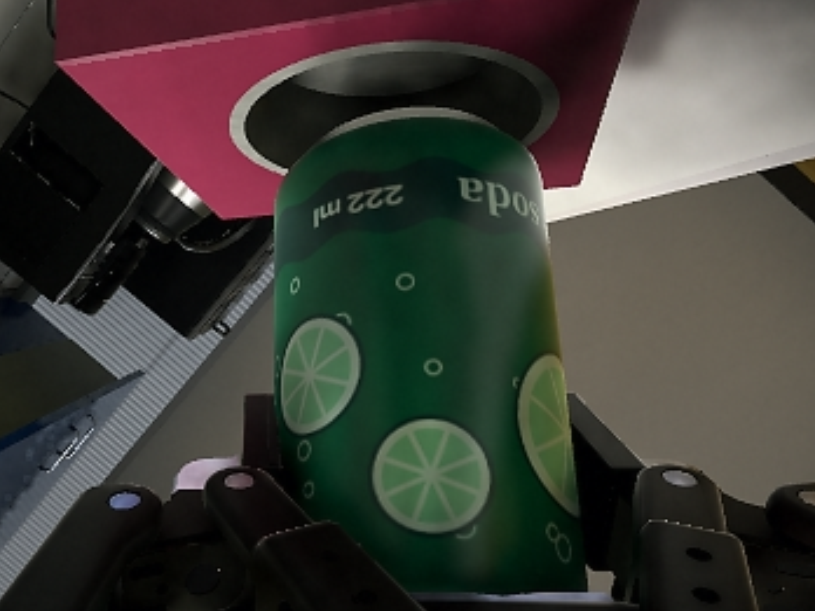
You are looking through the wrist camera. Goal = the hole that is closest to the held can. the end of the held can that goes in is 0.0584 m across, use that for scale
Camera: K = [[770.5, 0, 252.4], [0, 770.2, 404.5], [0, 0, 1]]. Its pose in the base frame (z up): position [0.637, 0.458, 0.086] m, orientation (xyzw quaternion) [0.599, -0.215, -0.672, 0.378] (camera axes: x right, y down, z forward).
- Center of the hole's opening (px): (388, 128)
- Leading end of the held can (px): (401, 174)
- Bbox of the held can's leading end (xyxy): [294, 103, 514, 228]
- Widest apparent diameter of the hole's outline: 299 px
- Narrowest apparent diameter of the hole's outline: 128 px
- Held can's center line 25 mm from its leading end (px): (407, 274)
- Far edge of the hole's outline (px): (389, 181)
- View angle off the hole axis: 66°
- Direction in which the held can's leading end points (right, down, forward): [0.01, -0.96, 0.29]
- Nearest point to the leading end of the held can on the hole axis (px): (388, 152)
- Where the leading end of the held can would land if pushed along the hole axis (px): (401, 151)
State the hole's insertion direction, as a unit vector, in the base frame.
[-0.33, 0.60, -0.73]
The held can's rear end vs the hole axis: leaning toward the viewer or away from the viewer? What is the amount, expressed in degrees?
12° toward
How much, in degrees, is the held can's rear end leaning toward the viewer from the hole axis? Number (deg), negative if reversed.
+12
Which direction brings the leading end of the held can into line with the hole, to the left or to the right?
Left
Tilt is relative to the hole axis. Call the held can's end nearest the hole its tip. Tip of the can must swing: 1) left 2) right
2
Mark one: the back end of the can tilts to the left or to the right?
right
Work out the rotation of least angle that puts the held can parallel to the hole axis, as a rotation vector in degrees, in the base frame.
[0, -9, -8]
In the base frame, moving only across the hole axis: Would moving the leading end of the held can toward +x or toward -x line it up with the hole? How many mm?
11 mm +x
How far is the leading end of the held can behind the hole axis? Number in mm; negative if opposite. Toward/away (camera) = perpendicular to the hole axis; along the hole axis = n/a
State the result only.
+13
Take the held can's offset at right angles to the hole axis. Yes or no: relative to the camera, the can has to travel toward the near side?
Yes
